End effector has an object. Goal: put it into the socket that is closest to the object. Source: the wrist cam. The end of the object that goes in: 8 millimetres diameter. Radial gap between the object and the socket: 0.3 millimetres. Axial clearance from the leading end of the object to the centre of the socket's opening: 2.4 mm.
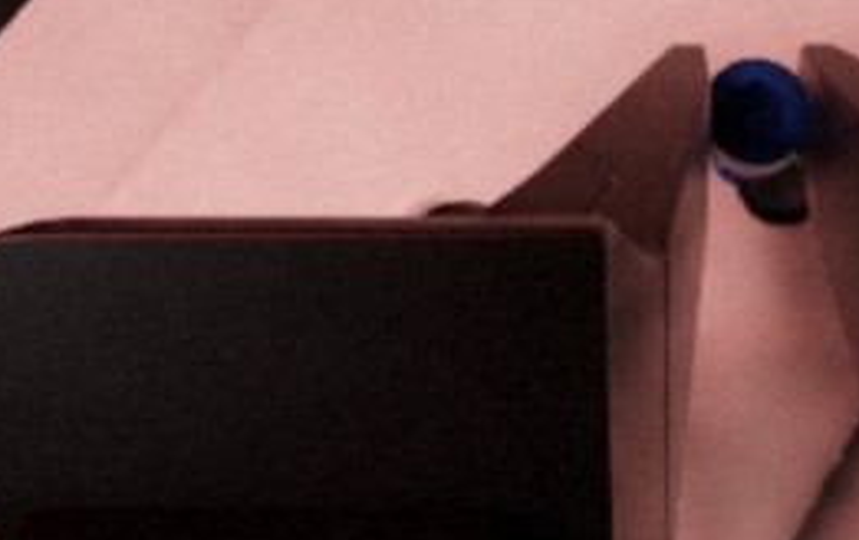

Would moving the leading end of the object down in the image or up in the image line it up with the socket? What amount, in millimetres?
down, 3.0 mm
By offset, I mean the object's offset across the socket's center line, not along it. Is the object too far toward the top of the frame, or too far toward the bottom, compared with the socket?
Too far toward the top
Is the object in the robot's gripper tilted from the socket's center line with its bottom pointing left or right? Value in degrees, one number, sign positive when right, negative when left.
-8
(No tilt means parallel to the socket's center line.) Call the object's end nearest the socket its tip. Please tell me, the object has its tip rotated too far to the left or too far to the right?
Too far to the left.
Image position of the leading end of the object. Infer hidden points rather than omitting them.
(738, 156)
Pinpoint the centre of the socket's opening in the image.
(780, 179)
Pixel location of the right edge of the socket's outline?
(811, 178)
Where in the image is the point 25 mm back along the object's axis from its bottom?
(755, 115)
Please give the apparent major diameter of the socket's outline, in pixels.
63 px
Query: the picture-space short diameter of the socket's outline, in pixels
60 px
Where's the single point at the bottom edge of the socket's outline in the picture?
(781, 210)
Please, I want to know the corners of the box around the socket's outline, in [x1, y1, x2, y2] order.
[750, 148, 811, 210]
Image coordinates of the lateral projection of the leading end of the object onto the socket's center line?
(780, 176)
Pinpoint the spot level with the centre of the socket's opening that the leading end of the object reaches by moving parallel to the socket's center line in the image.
(739, 159)
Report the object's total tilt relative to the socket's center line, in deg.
8 degrees
